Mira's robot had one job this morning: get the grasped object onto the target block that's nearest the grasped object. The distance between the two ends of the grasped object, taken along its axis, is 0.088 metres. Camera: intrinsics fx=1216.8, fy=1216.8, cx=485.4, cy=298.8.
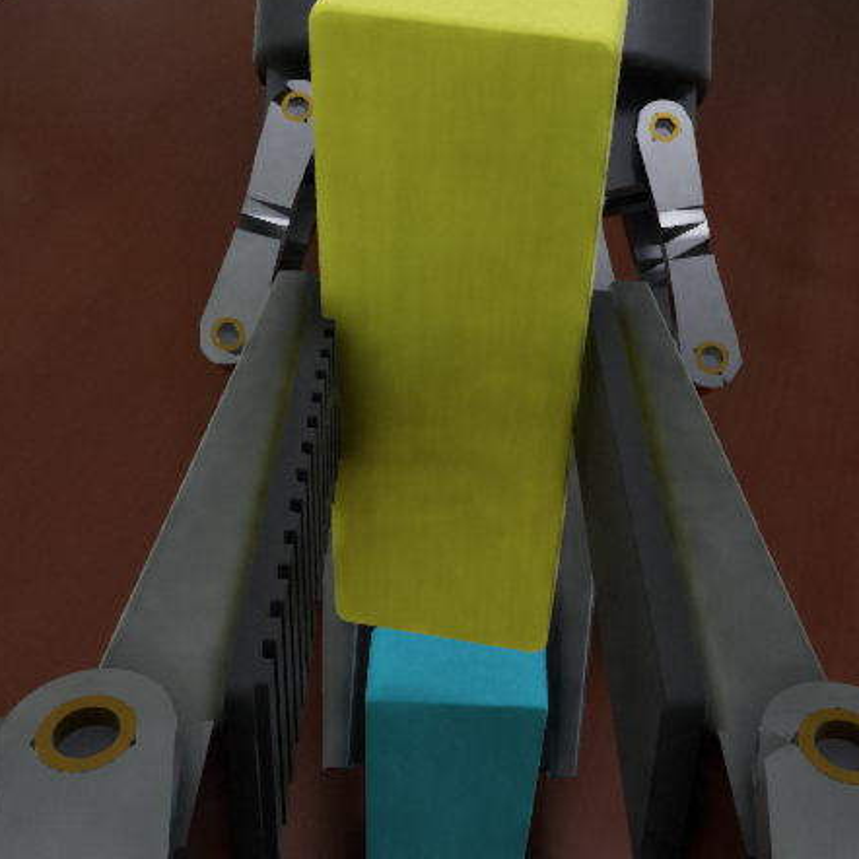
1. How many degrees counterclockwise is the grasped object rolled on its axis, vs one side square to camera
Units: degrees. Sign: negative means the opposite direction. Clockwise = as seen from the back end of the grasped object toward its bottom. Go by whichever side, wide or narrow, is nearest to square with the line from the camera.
-9
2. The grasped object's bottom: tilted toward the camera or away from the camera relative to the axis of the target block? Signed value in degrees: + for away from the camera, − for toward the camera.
-2
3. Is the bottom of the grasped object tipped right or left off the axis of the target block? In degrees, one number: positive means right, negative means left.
1
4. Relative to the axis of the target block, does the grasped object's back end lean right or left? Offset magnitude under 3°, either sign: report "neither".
neither
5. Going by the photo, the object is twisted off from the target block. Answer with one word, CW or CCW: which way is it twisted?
CW
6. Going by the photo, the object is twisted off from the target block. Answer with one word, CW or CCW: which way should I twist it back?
CCW
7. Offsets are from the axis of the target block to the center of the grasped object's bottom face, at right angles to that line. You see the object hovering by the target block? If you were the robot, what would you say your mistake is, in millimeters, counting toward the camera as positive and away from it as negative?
+9.6 mm
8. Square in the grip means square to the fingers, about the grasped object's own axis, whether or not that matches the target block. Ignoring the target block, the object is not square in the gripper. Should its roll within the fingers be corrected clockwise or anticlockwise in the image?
Anticlockwise
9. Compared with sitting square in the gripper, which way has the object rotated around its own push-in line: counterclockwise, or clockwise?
It has rotated clockwise, by 10 degrees.
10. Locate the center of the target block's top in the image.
[457, 664]
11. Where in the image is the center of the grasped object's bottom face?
[448, 600]
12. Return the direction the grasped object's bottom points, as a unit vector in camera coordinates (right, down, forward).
[-0.05, 0.79, 0.61]
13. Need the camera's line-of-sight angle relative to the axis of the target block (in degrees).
34°
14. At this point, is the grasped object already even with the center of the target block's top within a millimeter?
no
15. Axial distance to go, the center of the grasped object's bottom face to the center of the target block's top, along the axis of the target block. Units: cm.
2.88 cm
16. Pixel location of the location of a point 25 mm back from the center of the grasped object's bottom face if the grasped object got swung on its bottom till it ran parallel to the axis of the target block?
[455, 475]
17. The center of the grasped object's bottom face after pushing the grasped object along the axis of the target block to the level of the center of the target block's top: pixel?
[441, 717]
